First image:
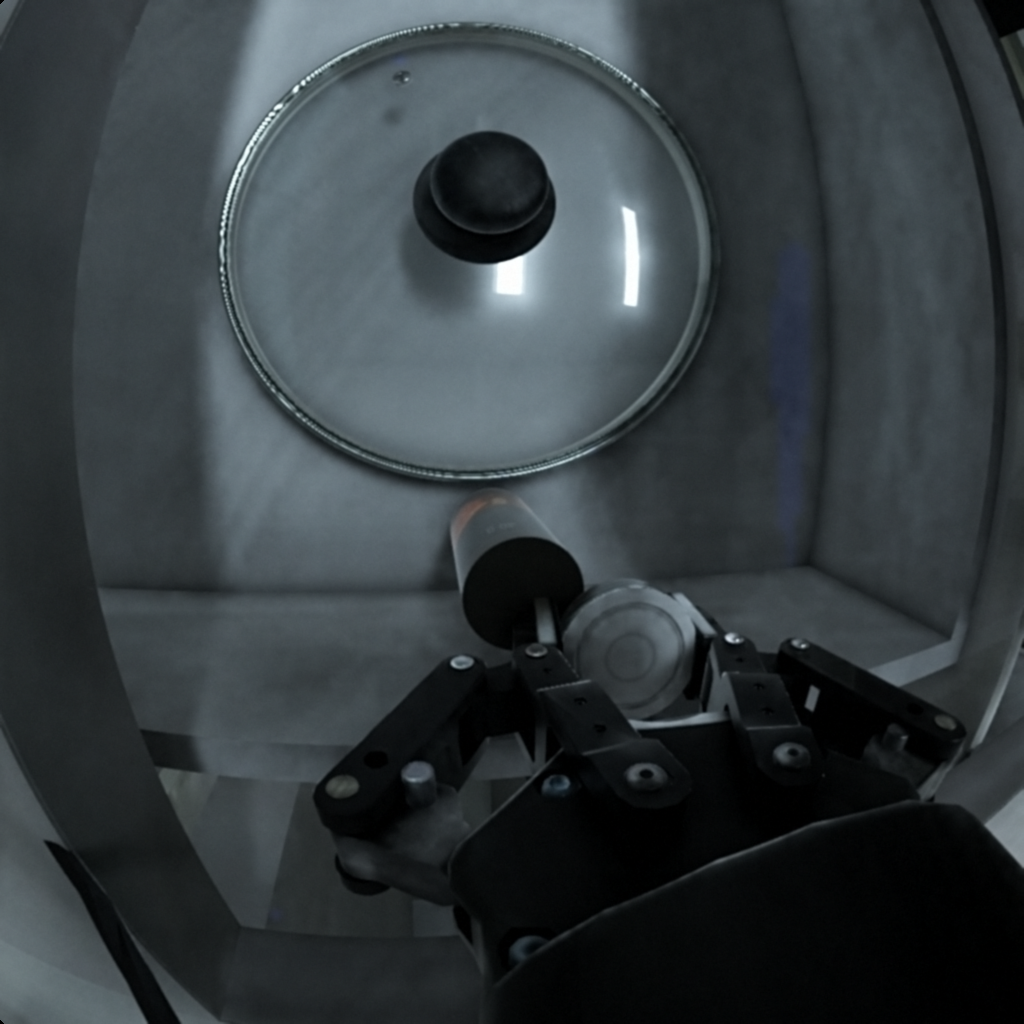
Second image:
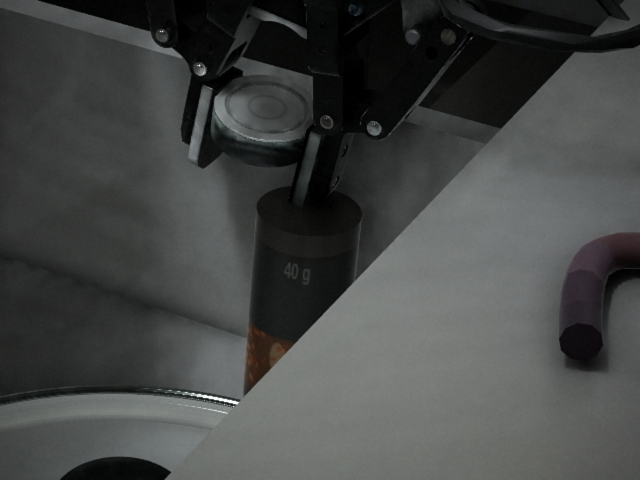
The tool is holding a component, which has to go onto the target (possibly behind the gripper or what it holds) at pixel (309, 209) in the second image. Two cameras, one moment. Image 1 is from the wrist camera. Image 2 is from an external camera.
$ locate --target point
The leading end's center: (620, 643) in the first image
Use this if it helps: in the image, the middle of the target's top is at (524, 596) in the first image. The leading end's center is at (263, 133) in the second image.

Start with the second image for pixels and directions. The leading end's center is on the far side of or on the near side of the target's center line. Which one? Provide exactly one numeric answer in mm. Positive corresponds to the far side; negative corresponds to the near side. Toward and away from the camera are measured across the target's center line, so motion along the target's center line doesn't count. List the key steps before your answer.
The second image: leading end at (263, 133), target at (309, 209)
The first image: leading end at (620, 643), target at (524, 596)
Let g be the gap along the axis, d the offset away from the second image's camera, and s the offset to the right in the second image
s ≈ -19.9 mm
In the second image it looks 27.5 mm out along the axis: 0.88 g + 0.48 d + 0.01 s = 27.5
In the first image it looks 25.7 mm out along the axis: 0.42 g + 0.91 d - 0.01 s = 25.7
Solving: g = 21.6 mm, d = 18.0 mm
=> 18.0

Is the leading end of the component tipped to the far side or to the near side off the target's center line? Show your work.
Leading end at (263, 133)
10 mm back along its center line: (266, 112)
If it were straight, that would be at (265, 109)
The difference has a component of 2.4 px to the near side
At about 1.13 px/mm, that's 2.4 / 1.13 = 2.1 mm
Its rear end leans asin(2.1 / 10) = 12° that way, so its leading end points to the far side
=> Far side

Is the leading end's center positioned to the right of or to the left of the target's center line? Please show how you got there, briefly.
Leading end at (263, 133), target at (309, 209)
Gap along the axis ≈ 21.6 mm
Pushed straight on, it lands at (259, 183)
Its miss has a component of 51.7 px left
Scale that way ≈ 2.61 px/mm
Offset = 51.7 / 2.61 = 19.8 mm
=> Left

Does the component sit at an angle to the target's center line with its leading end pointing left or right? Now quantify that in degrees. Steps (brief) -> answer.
Leading end at (263, 133)
10 mm back along its center line: (266, 112)
If it were straight, that would be at (265, 109)
The difference has a component of 1.5 px right
At about 2.64 px/mm, that's 1.5 / 2.64 = 0.6 mm
Its rear end leans asin(0.6 / 10) = 3° that way, so its leading end points left
=> Left, 3°
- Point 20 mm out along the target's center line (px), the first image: (537, 623)
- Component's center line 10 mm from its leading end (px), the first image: (628, 654)
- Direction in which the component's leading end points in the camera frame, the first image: [-0.02, -0.06, 1.00]
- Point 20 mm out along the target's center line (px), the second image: (313, 163)
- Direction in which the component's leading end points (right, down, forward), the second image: [-0.14, 0.74, 0.66]
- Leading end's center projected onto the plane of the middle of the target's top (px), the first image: (598, 614)

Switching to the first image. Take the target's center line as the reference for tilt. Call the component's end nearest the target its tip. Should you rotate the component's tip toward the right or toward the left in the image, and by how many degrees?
Toward the left, 8°

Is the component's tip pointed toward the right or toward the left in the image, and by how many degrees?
Toward the right, 8°

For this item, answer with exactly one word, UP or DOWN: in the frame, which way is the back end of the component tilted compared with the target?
UP

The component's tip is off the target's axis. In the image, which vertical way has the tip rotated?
Down
